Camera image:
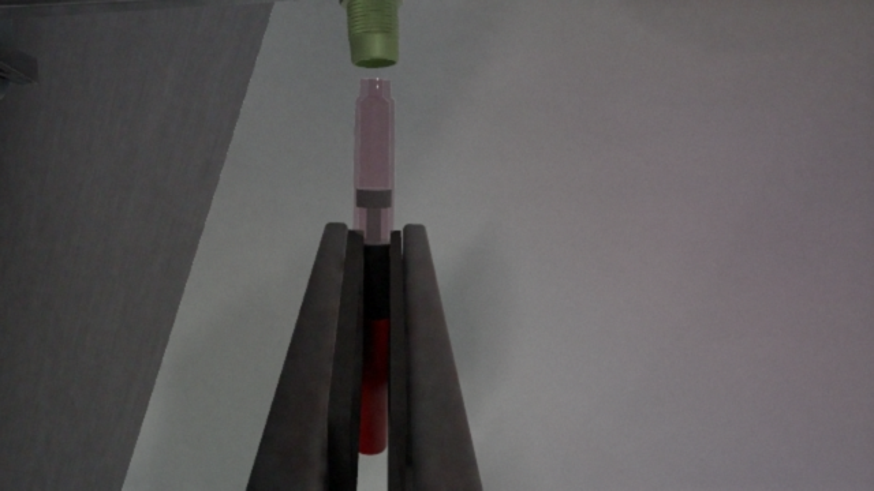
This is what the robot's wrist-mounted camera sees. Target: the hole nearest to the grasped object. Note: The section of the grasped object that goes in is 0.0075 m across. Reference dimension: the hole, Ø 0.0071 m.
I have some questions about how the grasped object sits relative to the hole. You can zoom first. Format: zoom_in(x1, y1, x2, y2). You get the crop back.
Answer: zoom_in(280, 20, 500, 240)
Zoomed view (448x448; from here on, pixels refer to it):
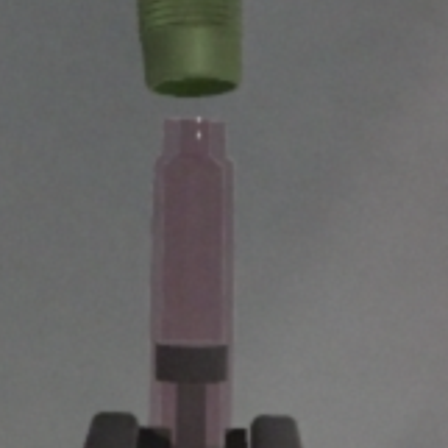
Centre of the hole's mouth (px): [194, 87]
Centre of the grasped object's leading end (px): [195, 119]
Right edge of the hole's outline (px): [236, 85]
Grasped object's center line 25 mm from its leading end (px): [191, 401]
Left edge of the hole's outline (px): [152, 89]
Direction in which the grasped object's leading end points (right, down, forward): [0.03, -0.98, -0.17]
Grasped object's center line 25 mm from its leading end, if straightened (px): [211, 403]
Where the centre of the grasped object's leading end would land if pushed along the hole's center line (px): [193, 95]

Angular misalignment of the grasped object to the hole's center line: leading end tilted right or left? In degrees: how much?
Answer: Right, 4.2°

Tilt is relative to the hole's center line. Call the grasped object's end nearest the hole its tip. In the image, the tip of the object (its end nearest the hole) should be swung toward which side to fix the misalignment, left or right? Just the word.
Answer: left

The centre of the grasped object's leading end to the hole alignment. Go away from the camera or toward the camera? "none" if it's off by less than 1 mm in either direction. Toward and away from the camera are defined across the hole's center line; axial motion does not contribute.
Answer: Toward

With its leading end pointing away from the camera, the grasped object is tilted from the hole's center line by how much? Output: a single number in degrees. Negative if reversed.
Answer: -8.0
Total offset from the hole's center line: 3.0 mm
